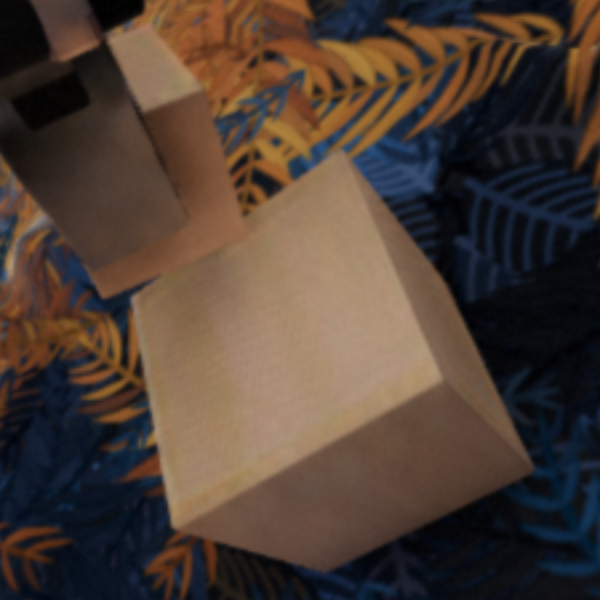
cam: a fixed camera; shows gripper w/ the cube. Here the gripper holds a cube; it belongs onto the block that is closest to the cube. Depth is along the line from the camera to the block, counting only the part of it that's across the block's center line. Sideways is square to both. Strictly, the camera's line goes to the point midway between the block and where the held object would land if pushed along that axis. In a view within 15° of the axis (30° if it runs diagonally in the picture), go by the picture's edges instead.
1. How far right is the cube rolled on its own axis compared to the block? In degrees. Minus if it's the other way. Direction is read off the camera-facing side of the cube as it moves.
14

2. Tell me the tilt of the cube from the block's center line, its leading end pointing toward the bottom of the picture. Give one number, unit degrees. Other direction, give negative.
25

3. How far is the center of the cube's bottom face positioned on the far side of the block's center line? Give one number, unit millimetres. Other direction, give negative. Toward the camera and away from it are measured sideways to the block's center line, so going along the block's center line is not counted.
25.1

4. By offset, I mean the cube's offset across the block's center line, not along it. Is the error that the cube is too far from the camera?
Yes

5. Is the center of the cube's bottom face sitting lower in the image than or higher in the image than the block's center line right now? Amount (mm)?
higher, 3.9 mm

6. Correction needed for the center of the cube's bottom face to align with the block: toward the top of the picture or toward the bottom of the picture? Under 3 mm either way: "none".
down
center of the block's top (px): (259, 331)
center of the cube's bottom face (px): (154, 228)
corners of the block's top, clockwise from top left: (128, 296), (341, 144), (444, 380), (170, 531)
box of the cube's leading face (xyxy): [66, 165, 250, 301]
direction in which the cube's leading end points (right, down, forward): [0.14, 0.59, 0.80]
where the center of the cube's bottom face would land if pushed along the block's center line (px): (204, 266)
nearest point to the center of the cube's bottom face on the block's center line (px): (209, 295)
